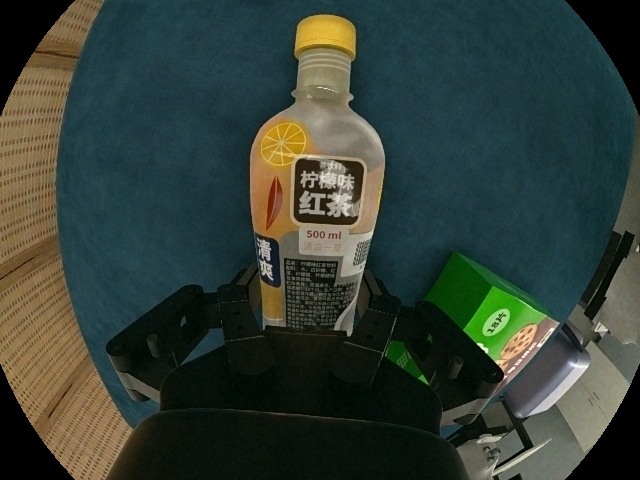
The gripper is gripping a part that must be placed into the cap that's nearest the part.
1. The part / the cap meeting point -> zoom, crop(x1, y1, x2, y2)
crop(220, 0, 450, 230)
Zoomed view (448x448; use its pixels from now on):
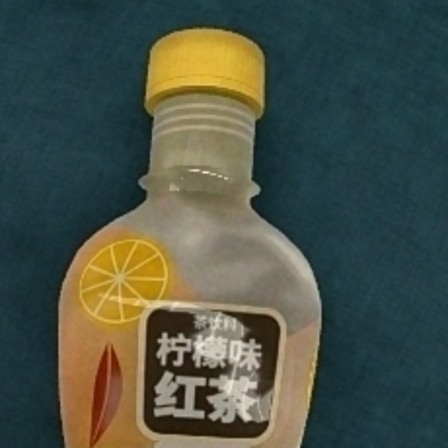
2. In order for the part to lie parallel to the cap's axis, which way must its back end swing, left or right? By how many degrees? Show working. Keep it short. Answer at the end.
Leading end at [204, 114]
50 mm back along its center line: [191, 296]
If it were straight, that would be at [195, 296]
The difference has a component of 3.8 px left
At about 3.96 px/mm, that's 3.8 / 3.96 = 1.0 mm
Its back end leans asin(1.0 / 50) = 1° that way, so its leading end points right
Answer: 1° right
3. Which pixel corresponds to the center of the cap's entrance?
[204, 109]
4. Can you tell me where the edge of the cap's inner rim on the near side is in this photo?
[205, 89]
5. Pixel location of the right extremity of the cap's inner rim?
[255, 113]
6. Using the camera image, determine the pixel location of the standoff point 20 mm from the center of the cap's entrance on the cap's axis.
[200, 176]
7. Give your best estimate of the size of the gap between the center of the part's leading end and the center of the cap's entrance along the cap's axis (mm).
2.4
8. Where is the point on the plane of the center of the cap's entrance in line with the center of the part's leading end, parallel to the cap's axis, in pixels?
[205, 107]
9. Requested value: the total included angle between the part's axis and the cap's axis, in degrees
2
